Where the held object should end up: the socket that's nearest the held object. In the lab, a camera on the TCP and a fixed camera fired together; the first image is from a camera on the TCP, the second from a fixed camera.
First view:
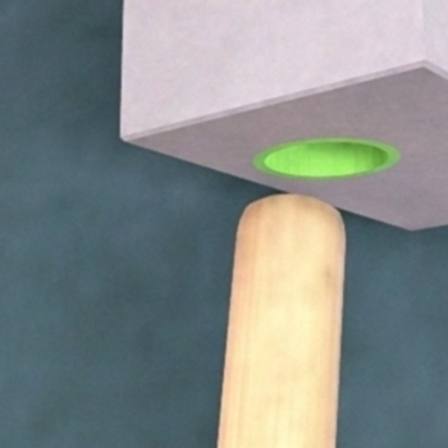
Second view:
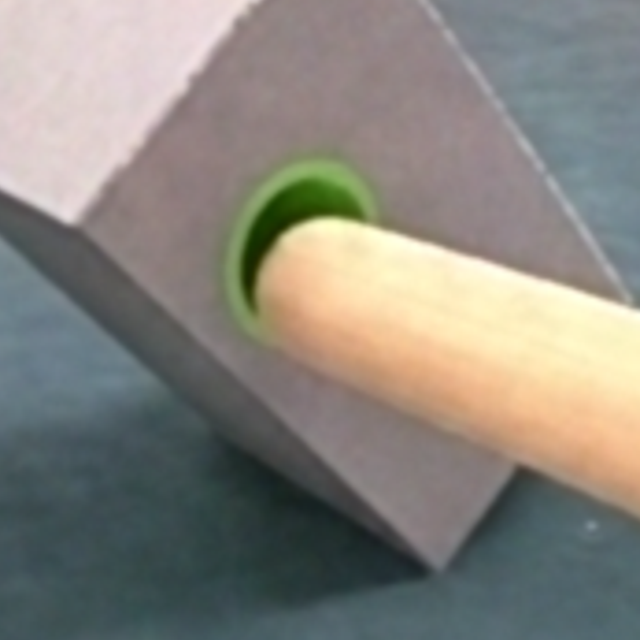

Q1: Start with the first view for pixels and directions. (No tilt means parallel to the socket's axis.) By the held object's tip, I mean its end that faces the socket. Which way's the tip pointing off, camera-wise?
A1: Away from the camera.
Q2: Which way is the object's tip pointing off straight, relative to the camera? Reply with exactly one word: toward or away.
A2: away
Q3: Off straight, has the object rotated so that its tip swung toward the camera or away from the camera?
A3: Away from the camera
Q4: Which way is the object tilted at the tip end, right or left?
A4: Right
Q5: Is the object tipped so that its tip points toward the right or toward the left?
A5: Its tip points toward the right.
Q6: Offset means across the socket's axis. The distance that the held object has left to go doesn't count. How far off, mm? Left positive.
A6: 5.1 mm
